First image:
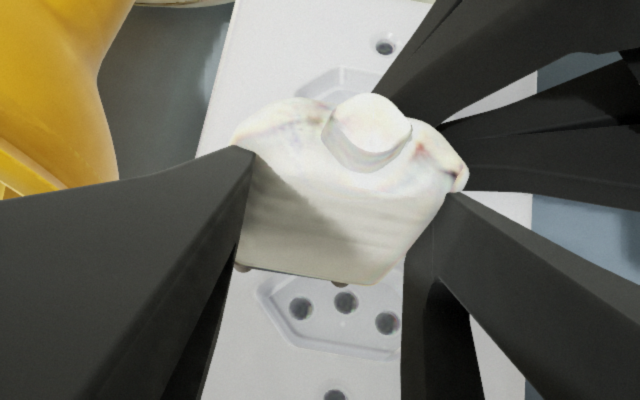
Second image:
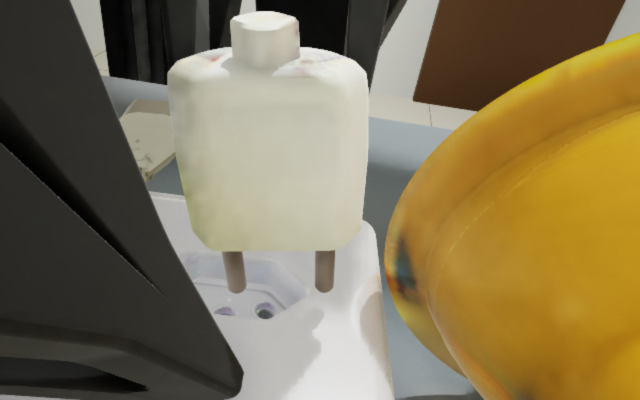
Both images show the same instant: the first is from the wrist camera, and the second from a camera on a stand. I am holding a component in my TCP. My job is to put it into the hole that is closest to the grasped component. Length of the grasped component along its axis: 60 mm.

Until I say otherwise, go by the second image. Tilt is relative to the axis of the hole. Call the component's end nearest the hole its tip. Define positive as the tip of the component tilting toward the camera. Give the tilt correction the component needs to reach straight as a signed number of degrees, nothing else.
3
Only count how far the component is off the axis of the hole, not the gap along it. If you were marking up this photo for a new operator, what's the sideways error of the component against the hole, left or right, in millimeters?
Right, 12.2 mm
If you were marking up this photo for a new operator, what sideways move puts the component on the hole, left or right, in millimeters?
Left, 12.2 mm
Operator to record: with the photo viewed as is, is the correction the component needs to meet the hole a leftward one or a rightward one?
Leftward
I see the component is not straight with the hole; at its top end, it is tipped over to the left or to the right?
It is tipped to the left.
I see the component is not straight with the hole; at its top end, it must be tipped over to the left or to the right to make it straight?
It must be tipped to the right.
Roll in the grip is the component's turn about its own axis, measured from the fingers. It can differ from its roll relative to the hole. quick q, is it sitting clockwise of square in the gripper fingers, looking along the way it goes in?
no
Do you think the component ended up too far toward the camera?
Yes
